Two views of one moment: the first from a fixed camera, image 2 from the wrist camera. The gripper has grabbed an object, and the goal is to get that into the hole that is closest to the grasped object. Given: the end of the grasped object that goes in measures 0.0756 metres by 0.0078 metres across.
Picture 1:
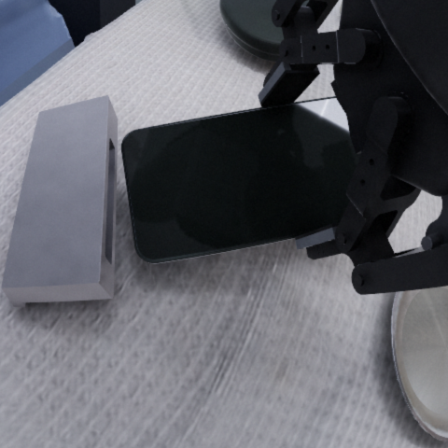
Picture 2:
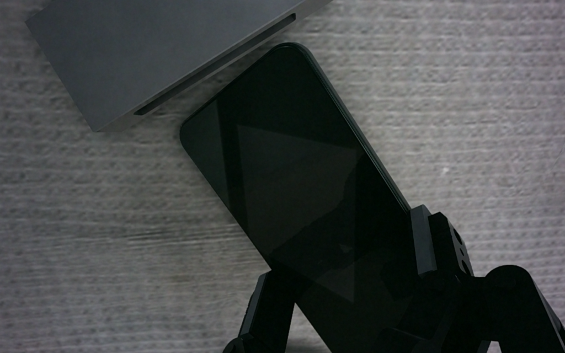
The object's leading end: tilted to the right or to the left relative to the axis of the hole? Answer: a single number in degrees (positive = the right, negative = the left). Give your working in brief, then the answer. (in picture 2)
Leading end at [227, 85]
50 mm back along its center line: [292, 179]
If it were straight, that would be at [285, 184]
The difference has a component of 8.8 px to the right
At about 2.23 px/mm, that's 8.8 / 2.23 = 3.9 mm
Its back end leans asin(3.9 / 50) = 4° that way, so its leading end points to the left
Final answer: -4
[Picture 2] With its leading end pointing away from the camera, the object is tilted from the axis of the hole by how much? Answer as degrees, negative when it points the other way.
-4
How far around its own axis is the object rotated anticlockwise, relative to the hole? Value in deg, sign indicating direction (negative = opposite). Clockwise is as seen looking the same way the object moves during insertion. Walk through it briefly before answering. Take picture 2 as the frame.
Across its leading end, its midline runs from [180, 124] to [284, 39]
Matched to the hole, that would run from [168, 128] to [289, 41]
So it's rolled about 22° anticlockwise
Final answer: 22
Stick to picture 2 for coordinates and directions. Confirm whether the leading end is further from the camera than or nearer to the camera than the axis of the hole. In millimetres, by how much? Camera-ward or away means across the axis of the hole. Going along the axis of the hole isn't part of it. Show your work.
Picture 2: leading end at [227, 85], hole at [214, 66]
Picture 1: leading end at [128, 197], hole at [110, 194]
Let g be the gap along the axis, d the offset away from picture 2's camera, and s the offset to the right in picture 2
s ≈ 0.8 mm
In picture 2 it looks 9.4 mm out along the axis: 0.96 g + 0.26 d = 9.4
In picture 1 it looks 2.8 mm across the axis (down is positive): 0.69 d - 0.72 s = 2.8
Solving: g = 8.5 mm, d = 4.9 mm
Final answer: further, 4.9 mm
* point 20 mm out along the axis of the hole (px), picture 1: [147, 188]
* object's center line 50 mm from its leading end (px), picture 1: [218, 181]
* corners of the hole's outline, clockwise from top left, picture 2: [131, 114], [295, 11], [295, 20], [142, 115]
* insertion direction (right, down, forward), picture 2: [-0.50, -0.86, -0.07]
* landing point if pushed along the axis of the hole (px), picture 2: [217, 68]
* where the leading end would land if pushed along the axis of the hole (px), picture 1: [113, 199]
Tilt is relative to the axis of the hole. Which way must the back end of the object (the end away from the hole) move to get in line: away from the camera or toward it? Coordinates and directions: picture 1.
Toward it
